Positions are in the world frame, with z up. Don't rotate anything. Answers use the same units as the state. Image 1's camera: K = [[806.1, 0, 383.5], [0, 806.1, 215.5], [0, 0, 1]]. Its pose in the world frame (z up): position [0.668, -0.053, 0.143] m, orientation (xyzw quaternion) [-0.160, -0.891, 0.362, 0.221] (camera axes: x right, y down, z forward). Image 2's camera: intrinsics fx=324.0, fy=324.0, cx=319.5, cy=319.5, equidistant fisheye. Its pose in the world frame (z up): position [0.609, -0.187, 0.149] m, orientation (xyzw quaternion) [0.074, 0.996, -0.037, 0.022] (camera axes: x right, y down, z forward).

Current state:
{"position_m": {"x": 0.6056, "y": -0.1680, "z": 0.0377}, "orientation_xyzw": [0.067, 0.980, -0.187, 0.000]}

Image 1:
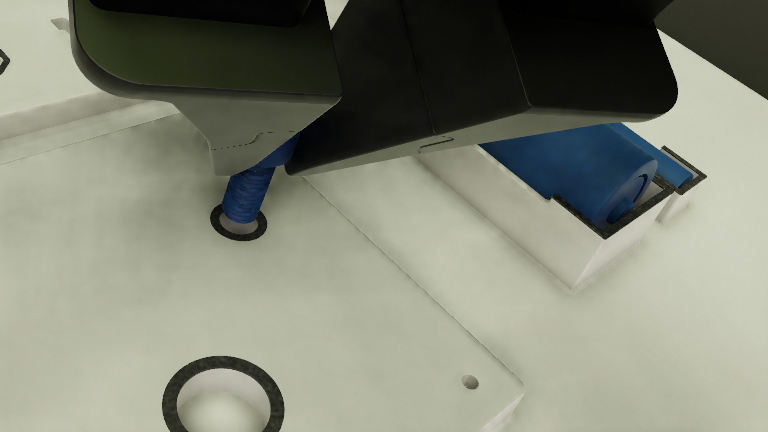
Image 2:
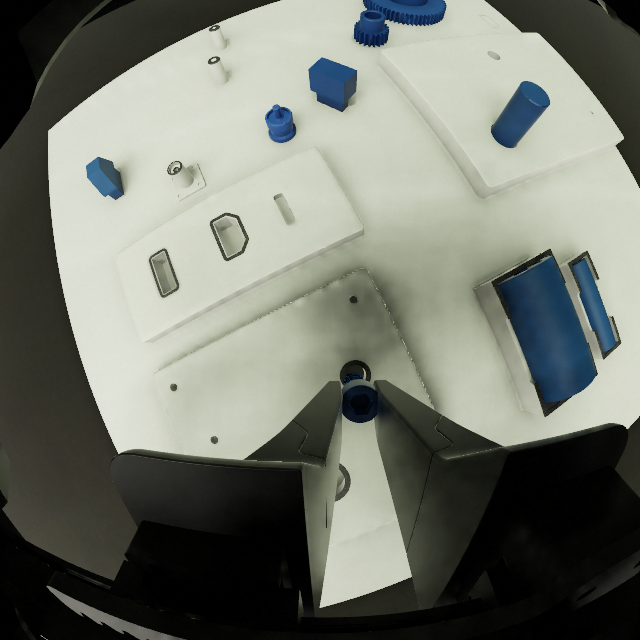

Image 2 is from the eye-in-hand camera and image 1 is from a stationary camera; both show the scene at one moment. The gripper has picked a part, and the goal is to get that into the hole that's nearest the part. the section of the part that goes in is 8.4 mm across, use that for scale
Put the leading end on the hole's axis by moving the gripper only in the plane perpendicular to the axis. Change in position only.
{"x": -0.0015, "y": -0.0019, "z": 0.0000}
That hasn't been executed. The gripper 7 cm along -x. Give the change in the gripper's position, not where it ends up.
{"x": -0.0700, "y": 0.0000, "z": 0.0000}
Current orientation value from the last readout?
[0.067, 0.980, -0.187, 0.000]
